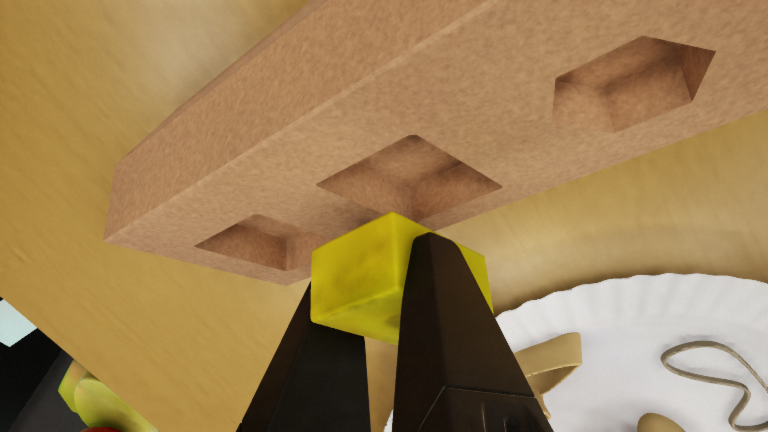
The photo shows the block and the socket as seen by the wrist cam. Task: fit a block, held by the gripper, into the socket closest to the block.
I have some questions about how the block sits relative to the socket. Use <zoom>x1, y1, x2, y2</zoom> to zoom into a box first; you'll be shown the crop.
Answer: <zoom>230, 82, 580, 432</zoom>
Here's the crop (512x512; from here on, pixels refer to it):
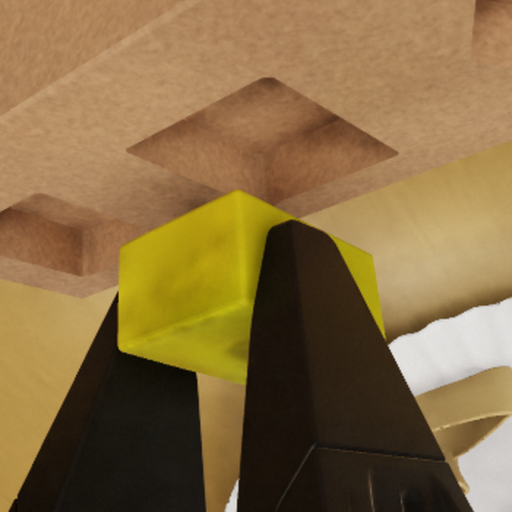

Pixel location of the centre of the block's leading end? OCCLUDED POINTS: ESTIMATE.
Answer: (247, 248)

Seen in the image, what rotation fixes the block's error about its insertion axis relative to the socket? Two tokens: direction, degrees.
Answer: clockwise 3

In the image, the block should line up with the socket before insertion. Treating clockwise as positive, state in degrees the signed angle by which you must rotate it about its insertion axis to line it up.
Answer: +3°

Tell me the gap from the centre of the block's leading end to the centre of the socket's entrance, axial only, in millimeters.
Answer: 11.8 mm

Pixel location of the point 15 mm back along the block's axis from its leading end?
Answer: (248, 338)

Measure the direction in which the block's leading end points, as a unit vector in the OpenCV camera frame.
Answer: [0.01, -0.88, 0.48]

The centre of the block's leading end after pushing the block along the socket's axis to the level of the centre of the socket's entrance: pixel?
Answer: (242, 181)

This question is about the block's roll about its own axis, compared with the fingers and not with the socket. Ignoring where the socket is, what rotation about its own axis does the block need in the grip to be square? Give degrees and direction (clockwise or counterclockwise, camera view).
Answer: 3° clockwise

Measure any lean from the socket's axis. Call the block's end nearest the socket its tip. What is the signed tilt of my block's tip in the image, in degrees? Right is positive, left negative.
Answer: 3°

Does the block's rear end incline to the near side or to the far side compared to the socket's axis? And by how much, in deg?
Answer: near side, 4°

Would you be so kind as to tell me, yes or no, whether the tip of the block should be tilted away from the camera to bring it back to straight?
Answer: No

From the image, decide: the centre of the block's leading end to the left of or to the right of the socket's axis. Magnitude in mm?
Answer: left, 3.8 mm

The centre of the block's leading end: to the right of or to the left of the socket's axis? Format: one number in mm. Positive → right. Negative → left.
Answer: -3.8

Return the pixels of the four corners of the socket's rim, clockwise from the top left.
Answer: (120, 150), (268, 74), (403, 153), (262, 208)

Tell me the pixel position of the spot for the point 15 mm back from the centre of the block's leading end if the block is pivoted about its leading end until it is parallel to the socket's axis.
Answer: (253, 340)

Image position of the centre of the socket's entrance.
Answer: (264, 151)

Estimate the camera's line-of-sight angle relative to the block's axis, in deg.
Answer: 65°

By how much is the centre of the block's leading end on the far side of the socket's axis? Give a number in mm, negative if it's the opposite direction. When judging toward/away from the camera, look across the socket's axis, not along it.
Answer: 10.2

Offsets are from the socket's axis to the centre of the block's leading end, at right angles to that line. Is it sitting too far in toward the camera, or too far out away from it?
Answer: Too far out away from it

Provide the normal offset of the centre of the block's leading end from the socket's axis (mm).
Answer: 10.9 mm
